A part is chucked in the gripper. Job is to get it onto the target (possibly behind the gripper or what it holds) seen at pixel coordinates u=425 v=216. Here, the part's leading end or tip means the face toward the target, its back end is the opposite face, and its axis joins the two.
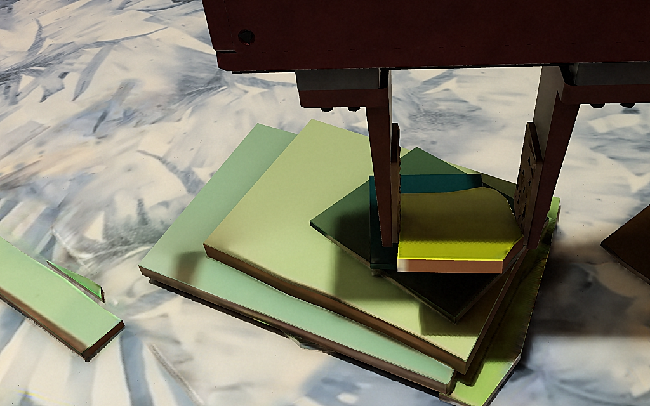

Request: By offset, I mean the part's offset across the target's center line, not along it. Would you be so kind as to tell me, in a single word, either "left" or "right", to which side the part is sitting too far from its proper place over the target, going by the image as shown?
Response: right

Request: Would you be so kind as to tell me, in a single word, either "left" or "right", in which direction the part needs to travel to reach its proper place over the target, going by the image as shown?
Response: left

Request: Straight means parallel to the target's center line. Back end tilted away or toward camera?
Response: away

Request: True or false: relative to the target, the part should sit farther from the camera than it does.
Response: True

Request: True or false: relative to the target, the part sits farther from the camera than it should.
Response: False
